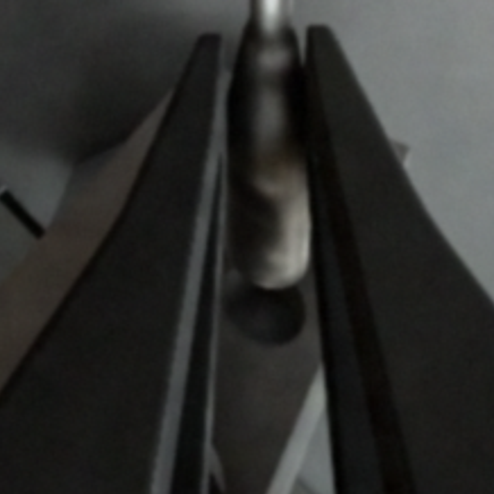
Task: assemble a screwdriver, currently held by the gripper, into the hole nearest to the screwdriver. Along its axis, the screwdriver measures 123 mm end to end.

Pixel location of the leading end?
[265, 253]

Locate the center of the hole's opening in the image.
[262, 301]

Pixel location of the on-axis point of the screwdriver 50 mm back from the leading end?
[272, 16]

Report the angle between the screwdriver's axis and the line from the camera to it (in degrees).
36°

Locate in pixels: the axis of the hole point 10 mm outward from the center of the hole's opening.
[263, 269]

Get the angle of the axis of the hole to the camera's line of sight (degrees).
28°

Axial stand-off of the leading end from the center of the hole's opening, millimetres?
6.6 mm

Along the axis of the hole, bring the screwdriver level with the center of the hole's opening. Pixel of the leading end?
[264, 274]

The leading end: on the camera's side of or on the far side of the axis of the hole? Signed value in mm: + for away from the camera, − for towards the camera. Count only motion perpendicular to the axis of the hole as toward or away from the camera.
4.9

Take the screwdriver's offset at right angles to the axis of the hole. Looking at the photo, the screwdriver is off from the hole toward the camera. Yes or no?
No

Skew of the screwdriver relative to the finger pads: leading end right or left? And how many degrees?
left, 1°

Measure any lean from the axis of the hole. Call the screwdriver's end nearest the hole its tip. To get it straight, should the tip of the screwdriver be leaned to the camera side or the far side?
Lean it 5° to the far side.

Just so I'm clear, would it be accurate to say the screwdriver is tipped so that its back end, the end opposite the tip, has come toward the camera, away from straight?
No
